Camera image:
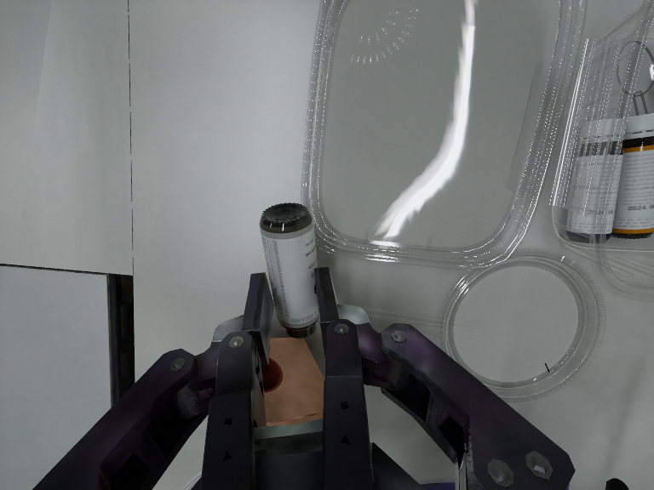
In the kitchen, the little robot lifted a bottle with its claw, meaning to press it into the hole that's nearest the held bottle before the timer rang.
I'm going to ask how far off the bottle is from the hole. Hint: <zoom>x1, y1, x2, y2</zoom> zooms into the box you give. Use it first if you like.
<zoom>170, 150, 460, 440</zoom>
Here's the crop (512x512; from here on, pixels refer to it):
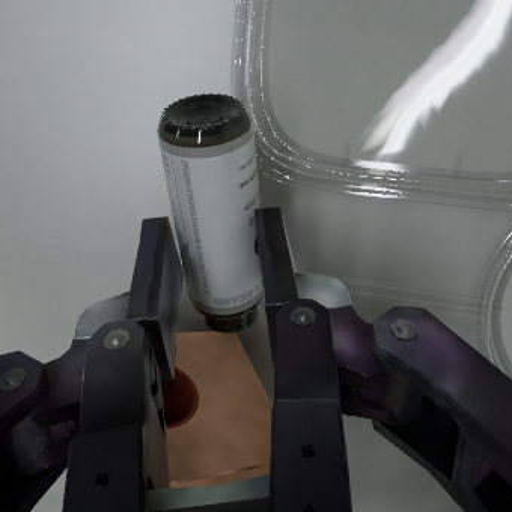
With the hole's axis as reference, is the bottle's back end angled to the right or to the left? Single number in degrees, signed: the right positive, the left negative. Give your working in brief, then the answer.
Leading end at (231, 310)
50 mm back along its center line: (212, 177)
If it were straight, that would be at (286, 173)
The difference has a component of 67.0 px to the left
At about 3.64 px/mm, that's 67.0 / 3.64 = 18.4 mm
Its back end leans asin(18.4 / 50) = 22° that way, so its leading end points to the right
Answer: -22
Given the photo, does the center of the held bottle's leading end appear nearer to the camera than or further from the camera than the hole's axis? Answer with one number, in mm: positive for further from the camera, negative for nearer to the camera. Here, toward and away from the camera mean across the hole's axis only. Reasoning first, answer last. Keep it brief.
Leading end at (231, 310), hole at (158, 393)
Gap along the axis ≈ 38.1 mm
Pushed straight in, it lands at (196, 397)
Its miss has a component of 9.5 px further from the camera
Scale that way ≈ 2.31 px/mm
Offset = 9.5 / 2.31 = 4.1 mm
Answer: 4.1
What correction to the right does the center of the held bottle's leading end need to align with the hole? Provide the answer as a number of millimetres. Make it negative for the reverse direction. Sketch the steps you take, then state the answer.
Leading end at (231, 310), hole at (158, 393)
Gap along the axis ≈ 38.1 mm
Pushed straight in, it lands at (196, 397)
Its miss has a component of 36.9 px to the right
Scale that way ≈ 2.98 px/mm
Offset = 36.9 / 2.98 = 12.4 mm
Answer: -12.4
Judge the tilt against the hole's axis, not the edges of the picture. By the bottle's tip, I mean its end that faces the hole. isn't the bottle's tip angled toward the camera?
no
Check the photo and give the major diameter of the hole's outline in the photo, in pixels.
76
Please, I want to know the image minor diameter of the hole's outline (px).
59
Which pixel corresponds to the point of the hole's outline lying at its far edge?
(169, 367)
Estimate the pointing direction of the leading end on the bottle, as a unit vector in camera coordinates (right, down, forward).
[0.06, 0.85, 0.53]
